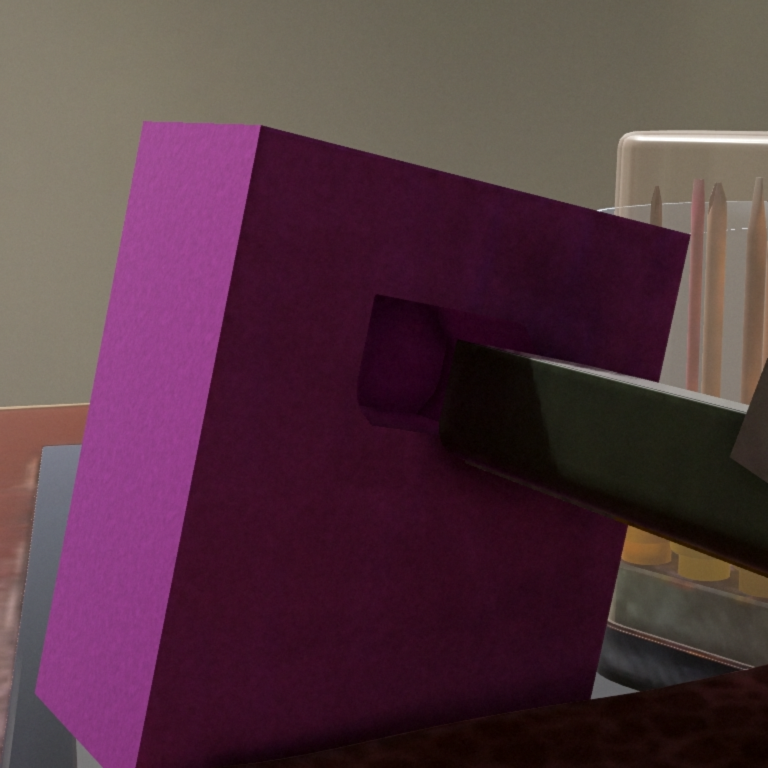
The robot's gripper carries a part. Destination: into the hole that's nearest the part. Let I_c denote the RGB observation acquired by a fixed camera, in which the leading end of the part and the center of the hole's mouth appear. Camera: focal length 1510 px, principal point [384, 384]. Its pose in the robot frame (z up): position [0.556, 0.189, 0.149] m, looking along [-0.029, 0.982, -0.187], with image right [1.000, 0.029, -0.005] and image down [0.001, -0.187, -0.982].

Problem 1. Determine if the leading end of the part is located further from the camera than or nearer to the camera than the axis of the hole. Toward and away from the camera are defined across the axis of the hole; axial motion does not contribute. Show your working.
Leading end at [524, 410], hole at [452, 373]
Gap along the axis ≈ 0.2 mm
Pushed straight in, it lands at [523, 410]
Its miss has a component of 78.9 px further from the camera
Scale that way ≈ 4.11 px/mm
Offset = 78.9 / 4.11 = 19.2 mm
Answer: Further
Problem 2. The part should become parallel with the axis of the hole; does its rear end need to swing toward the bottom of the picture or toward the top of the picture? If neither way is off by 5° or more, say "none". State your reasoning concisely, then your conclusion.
Leading end at [524, 410]
50 mm back along its center line: [691, 461]
If it were straight, that would be at [691, 461]
The difference has a component of 0.9 px toward the bottom of the picture
At about 5.77 px/mm, that's 0.9 / 5.77 = 0.2 mm
Its rear end leans asin(0.2 / 50) = 0° that way
Answer: none
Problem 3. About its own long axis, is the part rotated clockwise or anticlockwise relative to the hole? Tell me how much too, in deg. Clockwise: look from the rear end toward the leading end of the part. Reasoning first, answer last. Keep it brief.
Across its leading end, its midline runs from [511, 466] to [536, 354]
Matched to the hole, that would run from [512, 466] to [536, 354]
So it's rolled about 1° clockwise
Answer: Clockwise, 1°
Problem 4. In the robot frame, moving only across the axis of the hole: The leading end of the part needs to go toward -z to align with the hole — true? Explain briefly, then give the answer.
Move toward the bottom of the picture ≈ -3.0 mm, along [-0.28, -0.17, -0.94]
Move further from the camera ≈ -19.2 mm, along [0.80, 0.50, -0.33]
z: -3.0 × -0.94 + -19.2 × -0.33 = 9.2 mm
Answer: No
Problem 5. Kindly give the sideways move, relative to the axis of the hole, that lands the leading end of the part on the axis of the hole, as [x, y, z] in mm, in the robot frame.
[-14.6, -9.0, 9.2]
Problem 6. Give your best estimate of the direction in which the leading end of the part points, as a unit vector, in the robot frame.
[-0.52, 0.85, 0.00]
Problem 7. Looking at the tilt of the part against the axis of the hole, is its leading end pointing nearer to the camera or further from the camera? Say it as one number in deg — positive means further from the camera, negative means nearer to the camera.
0
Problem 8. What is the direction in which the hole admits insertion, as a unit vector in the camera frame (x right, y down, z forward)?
[-0.50, -0.16, 0.85]
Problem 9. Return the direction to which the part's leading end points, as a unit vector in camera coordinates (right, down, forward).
[-0.50, -0.16, 0.85]
